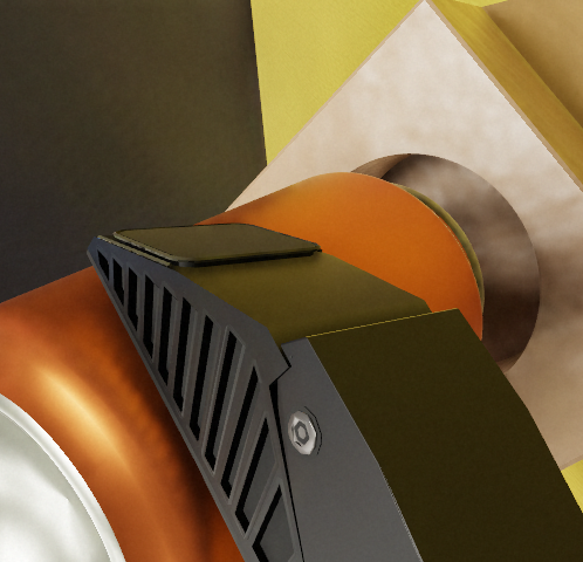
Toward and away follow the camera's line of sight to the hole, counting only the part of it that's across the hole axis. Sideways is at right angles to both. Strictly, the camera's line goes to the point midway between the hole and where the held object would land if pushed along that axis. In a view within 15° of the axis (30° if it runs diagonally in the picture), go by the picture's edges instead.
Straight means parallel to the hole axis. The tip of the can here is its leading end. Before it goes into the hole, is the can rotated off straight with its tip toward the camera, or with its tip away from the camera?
It's rotated with its tip toward the camera.

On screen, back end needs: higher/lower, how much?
Higher, 4°

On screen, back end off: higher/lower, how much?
Lower, 4°

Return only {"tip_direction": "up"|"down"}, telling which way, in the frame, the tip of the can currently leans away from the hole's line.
{"tip_direction": "up"}

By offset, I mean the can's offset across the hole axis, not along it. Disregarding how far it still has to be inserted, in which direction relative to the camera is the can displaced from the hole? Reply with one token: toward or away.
away

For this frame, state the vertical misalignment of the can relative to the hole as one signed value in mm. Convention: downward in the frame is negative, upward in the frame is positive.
+3.2 mm
